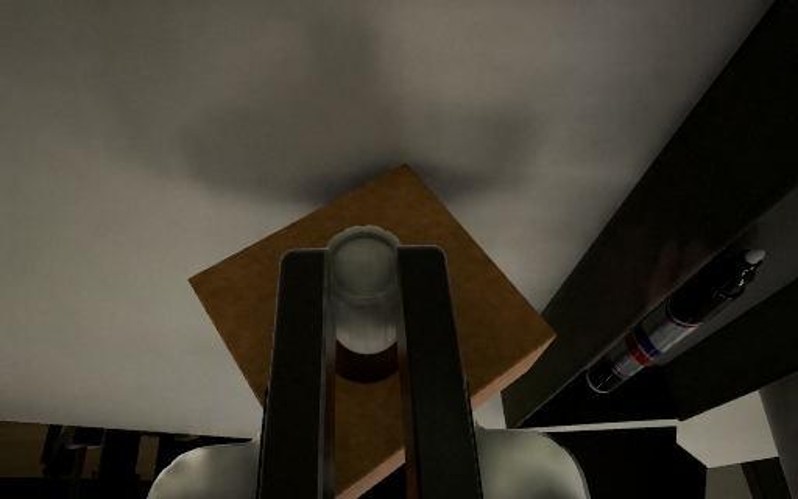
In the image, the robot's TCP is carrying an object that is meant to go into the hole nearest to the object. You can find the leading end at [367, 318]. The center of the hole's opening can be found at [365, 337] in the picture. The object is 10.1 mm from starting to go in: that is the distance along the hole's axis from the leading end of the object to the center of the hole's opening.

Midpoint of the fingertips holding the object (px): [365, 285]
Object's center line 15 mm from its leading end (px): [366, 292]
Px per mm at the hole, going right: 4.8
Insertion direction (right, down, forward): [-0.05, 0.49, 0.87]
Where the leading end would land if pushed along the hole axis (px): [367, 336]
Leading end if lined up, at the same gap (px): [365, 319]
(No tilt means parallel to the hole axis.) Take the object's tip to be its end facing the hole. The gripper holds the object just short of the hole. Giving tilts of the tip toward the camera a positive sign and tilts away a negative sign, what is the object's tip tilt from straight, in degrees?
-6°
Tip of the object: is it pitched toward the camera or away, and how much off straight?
Away, 6°
